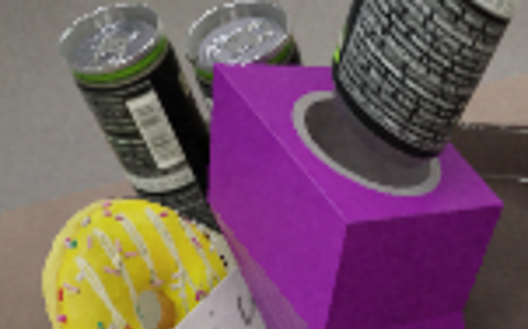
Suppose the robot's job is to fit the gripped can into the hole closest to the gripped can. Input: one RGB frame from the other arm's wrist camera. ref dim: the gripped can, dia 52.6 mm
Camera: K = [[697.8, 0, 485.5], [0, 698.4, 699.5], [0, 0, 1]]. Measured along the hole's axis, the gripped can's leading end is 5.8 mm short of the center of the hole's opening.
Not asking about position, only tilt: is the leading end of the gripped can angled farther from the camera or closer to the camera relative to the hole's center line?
Closer

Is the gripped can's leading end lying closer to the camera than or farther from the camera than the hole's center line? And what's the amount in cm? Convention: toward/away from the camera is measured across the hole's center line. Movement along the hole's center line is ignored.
Unclear from this view: somewhere between 0.50 cm closer and 0.70 cm farther. A closer look or another angle would help.

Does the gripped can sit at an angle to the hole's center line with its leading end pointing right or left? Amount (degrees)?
Left, 11.3 deg

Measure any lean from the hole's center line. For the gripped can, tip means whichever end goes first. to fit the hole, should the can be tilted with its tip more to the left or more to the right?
right
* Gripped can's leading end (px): [380, 129]
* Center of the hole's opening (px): [369, 142]
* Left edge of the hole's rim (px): [304, 112]
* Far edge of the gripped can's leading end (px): [384, 105]
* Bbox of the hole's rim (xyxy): [304, 98, 430, 187]
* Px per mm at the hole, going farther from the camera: 1.2
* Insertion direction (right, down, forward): [-0.37, 0.41, 0.83]
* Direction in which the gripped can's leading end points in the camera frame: [-0.55, 0.40, 0.73]
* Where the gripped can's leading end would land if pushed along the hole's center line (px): [376, 143]
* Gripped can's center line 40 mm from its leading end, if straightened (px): [406, 13]
